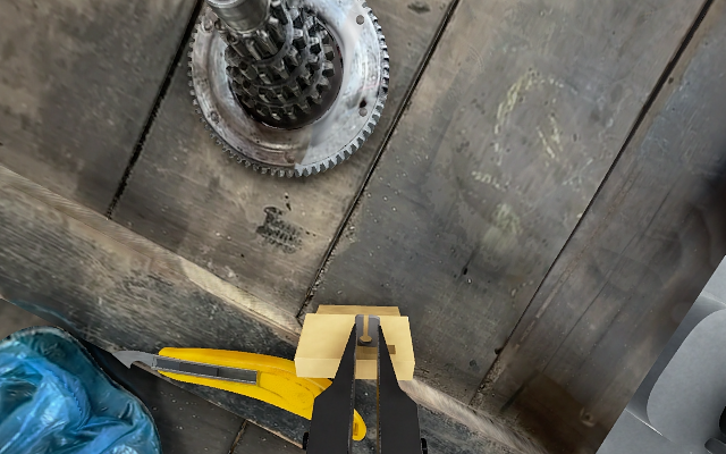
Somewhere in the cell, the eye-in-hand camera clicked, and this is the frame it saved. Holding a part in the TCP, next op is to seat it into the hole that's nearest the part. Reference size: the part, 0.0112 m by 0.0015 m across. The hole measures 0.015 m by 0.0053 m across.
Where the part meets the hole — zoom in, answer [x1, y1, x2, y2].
[310, 280, 430, 400]
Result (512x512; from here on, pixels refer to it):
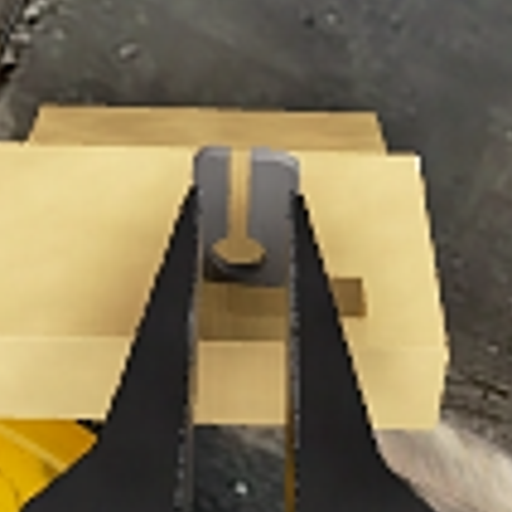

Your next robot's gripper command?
Turn the part 4° anticlockwise, as seen from its tail end. Move the part 6 mm to the right. Then push it straight in.

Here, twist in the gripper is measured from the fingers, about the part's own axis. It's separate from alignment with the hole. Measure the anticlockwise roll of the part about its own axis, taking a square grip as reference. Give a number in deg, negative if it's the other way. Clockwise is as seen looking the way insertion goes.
-3

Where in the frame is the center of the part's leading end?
(244,280)

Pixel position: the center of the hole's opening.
(295,295)

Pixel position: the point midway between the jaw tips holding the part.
(245,182)

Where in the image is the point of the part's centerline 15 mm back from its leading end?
(245,181)

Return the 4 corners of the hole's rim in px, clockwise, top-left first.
(227,272), (363,276), (366,319), (226,314)

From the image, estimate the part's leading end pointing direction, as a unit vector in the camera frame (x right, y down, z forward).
[0.00, 0.88, 0.48]

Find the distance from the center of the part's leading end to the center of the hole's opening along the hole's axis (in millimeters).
1 mm

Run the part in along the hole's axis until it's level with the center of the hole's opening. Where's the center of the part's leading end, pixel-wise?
(244,288)

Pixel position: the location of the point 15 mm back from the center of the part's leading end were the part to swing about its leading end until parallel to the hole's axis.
(247,180)
